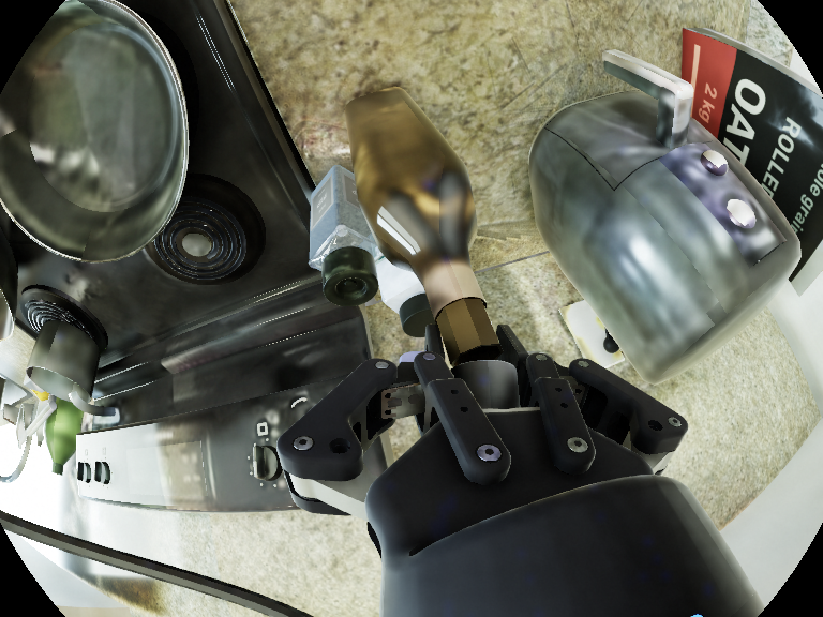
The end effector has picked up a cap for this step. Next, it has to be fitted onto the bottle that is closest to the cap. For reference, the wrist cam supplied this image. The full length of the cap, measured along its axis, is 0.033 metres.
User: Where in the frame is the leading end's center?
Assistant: (481, 371)

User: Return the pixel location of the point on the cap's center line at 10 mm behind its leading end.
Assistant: (482, 393)

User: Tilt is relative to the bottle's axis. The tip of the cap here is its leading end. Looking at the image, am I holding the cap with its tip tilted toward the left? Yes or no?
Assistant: No

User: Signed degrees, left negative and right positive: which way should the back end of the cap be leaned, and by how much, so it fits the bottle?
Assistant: +14°

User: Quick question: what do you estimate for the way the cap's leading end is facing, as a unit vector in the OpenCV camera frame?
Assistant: [0.02, -0.86, 0.52]

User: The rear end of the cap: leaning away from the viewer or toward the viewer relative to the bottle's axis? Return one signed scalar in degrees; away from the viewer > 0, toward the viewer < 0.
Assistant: 1

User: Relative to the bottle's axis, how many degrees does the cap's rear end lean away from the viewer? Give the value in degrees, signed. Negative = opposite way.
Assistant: 1

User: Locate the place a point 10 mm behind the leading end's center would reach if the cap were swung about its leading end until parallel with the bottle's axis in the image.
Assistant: (488, 392)

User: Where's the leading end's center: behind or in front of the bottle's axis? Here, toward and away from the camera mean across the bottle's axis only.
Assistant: In front

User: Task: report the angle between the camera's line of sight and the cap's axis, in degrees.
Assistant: 71

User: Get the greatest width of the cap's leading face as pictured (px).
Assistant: 70

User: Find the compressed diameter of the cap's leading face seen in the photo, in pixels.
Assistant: 24

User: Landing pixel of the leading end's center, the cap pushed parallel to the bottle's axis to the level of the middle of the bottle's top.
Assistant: (475, 356)

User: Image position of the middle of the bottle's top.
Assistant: (477, 358)
